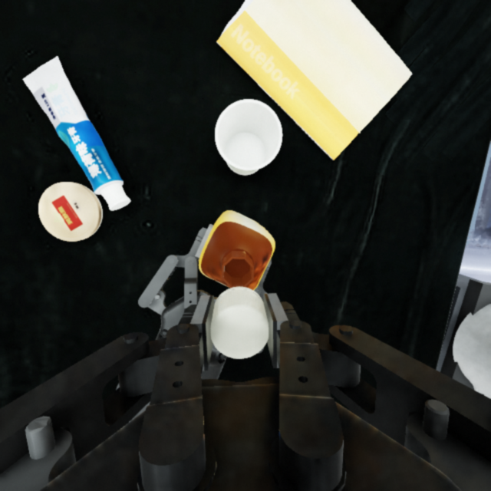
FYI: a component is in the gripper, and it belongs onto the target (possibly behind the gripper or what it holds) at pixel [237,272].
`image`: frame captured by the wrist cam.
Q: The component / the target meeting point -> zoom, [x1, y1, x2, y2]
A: [170, 250, 310, 390]
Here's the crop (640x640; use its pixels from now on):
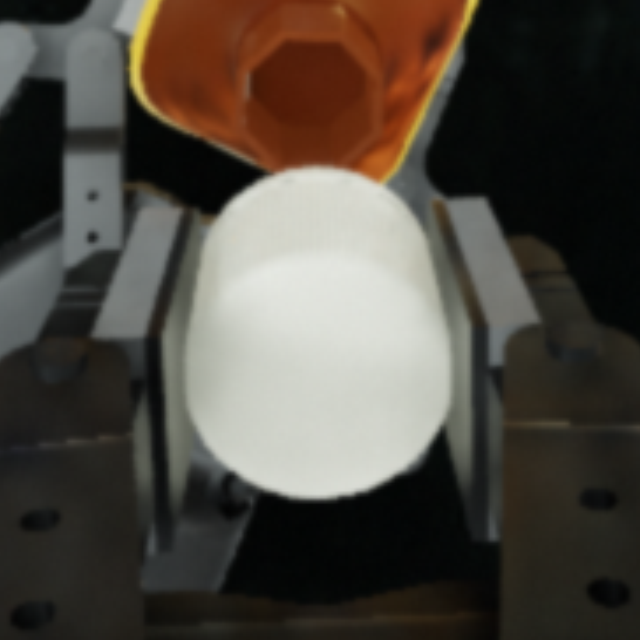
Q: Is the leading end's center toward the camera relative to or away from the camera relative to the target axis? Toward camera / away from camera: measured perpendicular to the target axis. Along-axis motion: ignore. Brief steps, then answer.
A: Leading end at (315,277), target at (309,103)
Gap along the axis ≈ 31.6 mm
Pushed straight on, it lands at (312,193)
Its miss has a component of 89.8 px away from the camera
Scale that way ≈ 6.51 px/mm
Offset = 89.8 / 6.51 = 13.8 mm
So: away
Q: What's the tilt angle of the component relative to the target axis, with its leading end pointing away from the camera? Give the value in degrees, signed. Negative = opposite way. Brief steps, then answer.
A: If it were straight, the component would be seen about 23° from end-on
It's seen about 25° from end-on
Its tail end leans 25 - 23 = 2° away from the camera, so its leading end points toward the camera
So: -2
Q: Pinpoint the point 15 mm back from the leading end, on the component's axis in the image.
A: (317,334)
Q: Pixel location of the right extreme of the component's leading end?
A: (432,271)
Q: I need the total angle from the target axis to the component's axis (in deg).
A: 2
